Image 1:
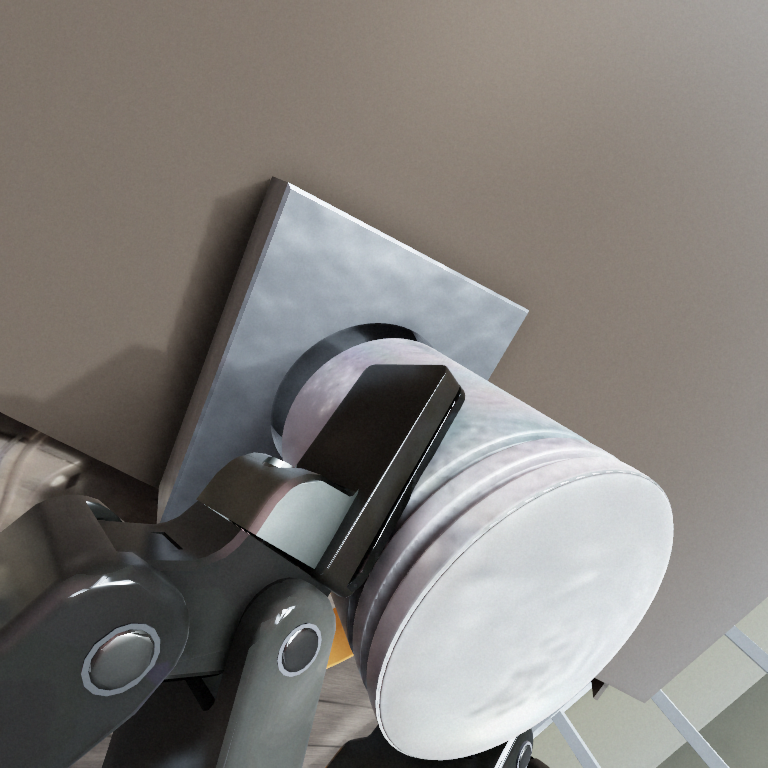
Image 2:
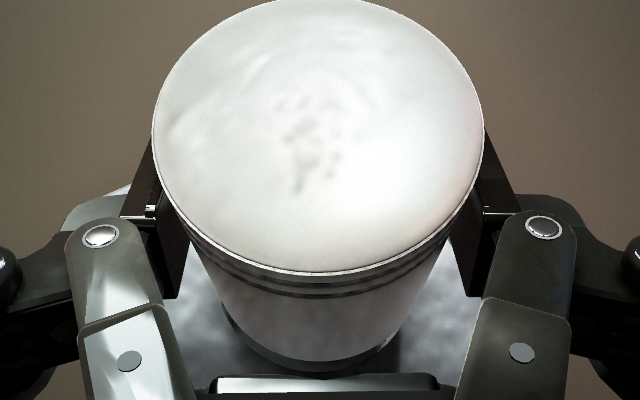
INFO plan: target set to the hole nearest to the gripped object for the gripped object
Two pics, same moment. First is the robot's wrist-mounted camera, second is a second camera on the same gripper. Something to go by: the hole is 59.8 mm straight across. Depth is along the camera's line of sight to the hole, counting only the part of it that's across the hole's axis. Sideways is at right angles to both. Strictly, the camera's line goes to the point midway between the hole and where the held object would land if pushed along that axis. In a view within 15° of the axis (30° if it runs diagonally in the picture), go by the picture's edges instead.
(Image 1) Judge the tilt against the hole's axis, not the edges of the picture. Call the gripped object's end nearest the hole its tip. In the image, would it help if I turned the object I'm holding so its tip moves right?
Yes

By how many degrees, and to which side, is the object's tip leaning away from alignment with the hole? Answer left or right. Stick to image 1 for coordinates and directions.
3.4 degrees, left

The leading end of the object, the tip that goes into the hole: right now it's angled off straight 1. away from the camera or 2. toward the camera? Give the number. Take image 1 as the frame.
1

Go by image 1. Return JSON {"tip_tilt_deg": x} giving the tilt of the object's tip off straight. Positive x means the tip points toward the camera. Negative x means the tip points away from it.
{"tip_tilt_deg": -5.3}

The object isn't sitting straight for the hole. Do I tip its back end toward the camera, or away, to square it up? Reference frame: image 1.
Away
